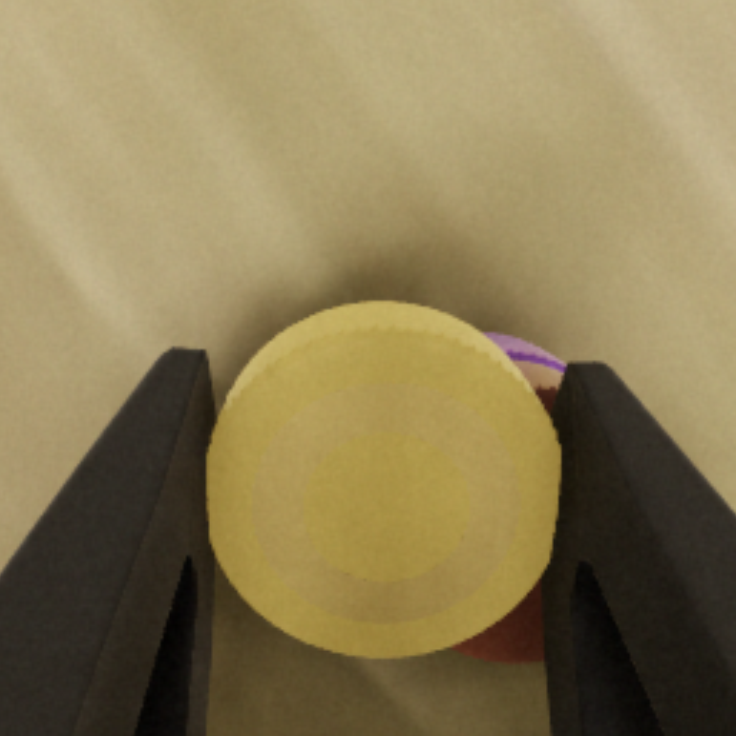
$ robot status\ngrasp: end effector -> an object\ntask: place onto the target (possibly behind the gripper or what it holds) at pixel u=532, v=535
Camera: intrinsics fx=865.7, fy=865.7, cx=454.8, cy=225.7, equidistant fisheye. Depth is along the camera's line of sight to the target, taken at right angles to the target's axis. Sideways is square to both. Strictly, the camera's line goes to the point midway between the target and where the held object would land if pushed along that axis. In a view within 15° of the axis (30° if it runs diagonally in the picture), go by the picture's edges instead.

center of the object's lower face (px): [381, 462]
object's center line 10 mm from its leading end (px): [386, 508]
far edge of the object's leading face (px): [441, 592]
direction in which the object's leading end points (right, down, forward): [-0.12, -0.11, 0.99]
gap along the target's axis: 3 mm
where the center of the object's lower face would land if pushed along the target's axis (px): [380, 454]
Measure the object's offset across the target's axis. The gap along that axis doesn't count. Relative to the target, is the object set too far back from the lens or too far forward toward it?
Too far forward toward the lens, 13 mm.
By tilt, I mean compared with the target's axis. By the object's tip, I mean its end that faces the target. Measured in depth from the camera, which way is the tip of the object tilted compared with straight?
Toward the camera
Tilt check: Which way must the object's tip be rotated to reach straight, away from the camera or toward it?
The tip must be rotated 5.5° away from the camera.
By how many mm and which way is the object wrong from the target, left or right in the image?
10 mm left
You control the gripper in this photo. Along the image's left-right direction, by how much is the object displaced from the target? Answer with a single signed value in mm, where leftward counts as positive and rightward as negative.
+10 mm
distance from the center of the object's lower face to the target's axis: 17 mm
